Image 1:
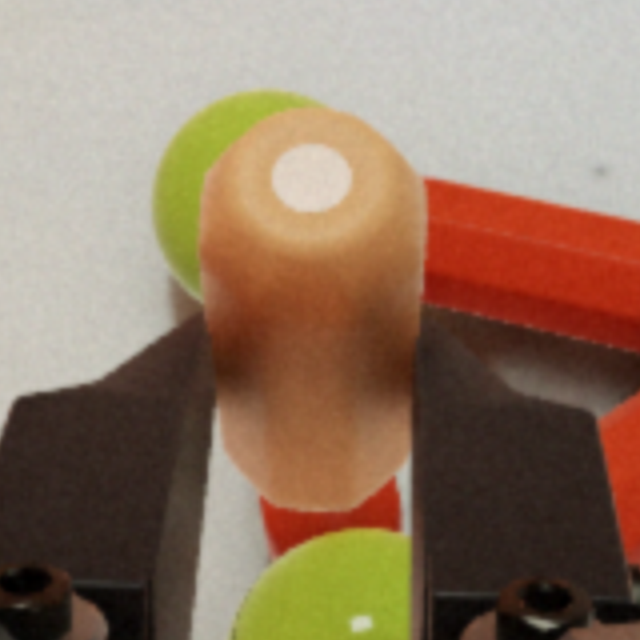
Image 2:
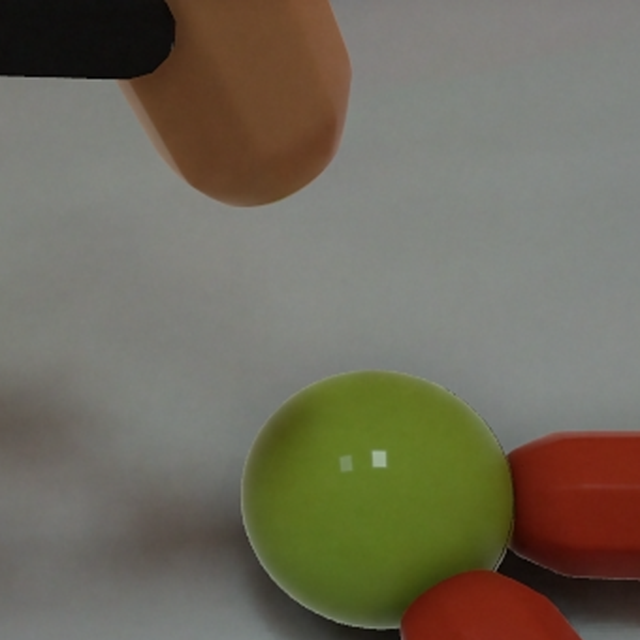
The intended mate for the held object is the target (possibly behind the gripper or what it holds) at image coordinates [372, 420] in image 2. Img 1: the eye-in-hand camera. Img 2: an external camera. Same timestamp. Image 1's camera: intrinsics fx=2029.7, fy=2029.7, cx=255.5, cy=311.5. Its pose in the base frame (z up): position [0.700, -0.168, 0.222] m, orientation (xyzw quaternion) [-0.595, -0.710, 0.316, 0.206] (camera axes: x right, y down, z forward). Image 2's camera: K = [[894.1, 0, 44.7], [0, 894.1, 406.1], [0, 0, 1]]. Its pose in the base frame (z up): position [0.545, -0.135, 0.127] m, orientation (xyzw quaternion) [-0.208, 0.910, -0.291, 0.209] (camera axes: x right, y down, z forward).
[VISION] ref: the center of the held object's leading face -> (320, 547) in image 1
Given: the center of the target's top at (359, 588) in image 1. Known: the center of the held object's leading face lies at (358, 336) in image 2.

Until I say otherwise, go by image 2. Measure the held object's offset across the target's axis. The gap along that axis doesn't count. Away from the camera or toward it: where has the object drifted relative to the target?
Away from it
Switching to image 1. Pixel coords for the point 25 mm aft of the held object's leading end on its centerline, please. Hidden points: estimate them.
(317, 455)
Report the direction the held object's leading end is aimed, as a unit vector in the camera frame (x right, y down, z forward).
[0.04, 0.46, 0.89]
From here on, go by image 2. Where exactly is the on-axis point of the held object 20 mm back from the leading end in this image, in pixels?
(298, 211)
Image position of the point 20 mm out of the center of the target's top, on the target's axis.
(375, 304)
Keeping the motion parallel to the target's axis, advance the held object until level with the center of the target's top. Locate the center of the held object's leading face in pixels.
(358, 394)
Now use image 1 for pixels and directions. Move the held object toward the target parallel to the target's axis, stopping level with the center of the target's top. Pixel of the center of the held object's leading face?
(326, 605)
